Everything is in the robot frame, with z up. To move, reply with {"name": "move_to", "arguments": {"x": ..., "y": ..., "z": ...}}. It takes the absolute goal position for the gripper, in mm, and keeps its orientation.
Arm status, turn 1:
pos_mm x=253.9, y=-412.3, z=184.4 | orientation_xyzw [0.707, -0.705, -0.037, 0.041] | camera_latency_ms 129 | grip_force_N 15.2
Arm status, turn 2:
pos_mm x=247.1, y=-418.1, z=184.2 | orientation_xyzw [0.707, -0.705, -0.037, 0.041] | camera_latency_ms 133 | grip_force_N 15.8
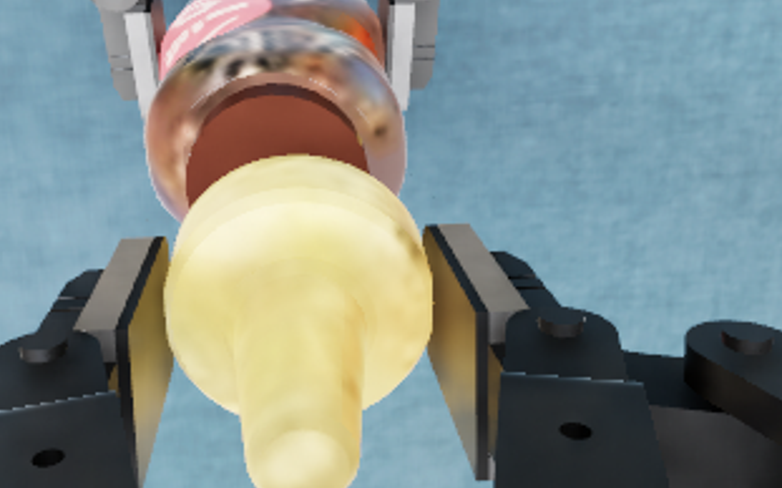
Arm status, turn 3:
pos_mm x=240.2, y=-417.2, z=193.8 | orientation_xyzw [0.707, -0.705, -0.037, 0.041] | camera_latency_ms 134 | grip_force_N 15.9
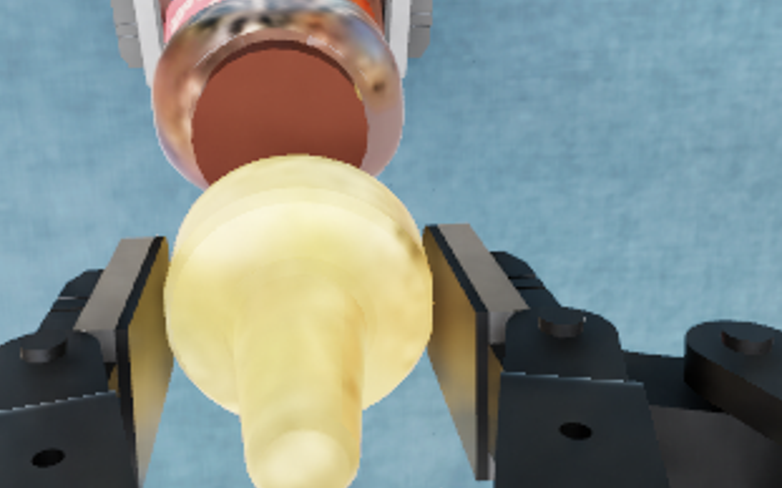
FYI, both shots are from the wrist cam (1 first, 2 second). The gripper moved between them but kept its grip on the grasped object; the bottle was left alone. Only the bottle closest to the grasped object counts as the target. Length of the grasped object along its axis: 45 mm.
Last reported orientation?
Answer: [0.707, -0.705, -0.037, 0.041]

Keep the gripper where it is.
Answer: {"name": "move_to", "arguments": {"x": 240.2, "y": -417.2, "z": 193.8}}

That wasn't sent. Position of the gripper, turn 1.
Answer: x=253.9, y=-412.3, z=184.4
